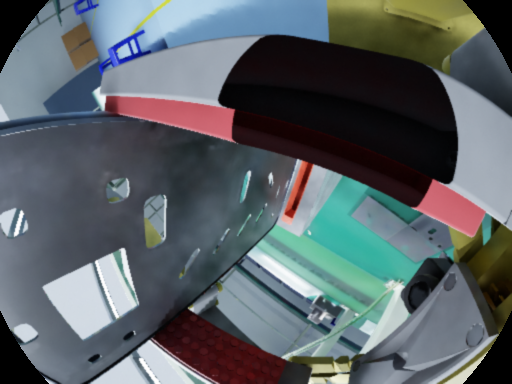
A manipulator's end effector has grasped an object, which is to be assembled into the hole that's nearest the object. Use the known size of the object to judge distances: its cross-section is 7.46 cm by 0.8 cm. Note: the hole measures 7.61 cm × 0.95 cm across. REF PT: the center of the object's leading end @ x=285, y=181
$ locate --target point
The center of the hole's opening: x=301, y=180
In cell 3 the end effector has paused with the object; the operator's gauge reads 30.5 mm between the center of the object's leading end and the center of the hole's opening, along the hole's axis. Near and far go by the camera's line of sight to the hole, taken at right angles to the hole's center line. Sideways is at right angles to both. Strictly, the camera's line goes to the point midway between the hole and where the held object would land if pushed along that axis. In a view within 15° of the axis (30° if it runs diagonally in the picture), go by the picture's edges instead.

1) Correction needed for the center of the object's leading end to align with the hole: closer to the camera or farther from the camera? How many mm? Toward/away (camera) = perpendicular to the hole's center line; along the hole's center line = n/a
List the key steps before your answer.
Leading end at x=285, y=181, hole at x=301, y=180
Gap along the axis ≈ 30.5 mm
Pushed straight in, it lands at x=298, y=175
Its miss has a component of 1.2 px farther from the camera
Scale that way ≈ 1.05 px/mm
Offset = 1.2 / 1.05 = 1.1 mm
So: Closer, 1.1 mm
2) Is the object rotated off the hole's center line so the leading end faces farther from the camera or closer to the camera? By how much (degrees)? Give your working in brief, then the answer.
If it were straight, the object would be seen about 25° from end-on
It's seen about 21° from end-on
Its back end leans 25 - 21 = 4° closer to the camera, so its leading end points farther from the camera
So: Farther, 4 degrees
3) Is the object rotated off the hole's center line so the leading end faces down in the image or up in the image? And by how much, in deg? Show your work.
Leading end at x=285, y=181
50 mm back along its center line: x=254, y=198
If it were straight, that would be at x=248, y=195
The difference has a component of 4.8 px down in the image
At about 1.91 px/mm, that's 4.8 / 1.91 = 2.5 mm
Its back end leans asin(2.5 / 50) = 3° that way, so its leading end points up in the image
So: Up, 3 degrees
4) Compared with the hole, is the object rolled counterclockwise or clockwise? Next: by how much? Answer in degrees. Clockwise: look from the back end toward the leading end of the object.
Counterclockwise, 2 degrees
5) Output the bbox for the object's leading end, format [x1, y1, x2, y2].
[269, 136, 303, 220]
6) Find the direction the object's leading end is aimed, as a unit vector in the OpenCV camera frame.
[0.45, -0.23, 0.86]
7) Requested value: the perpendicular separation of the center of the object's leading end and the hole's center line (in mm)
4.8 mm
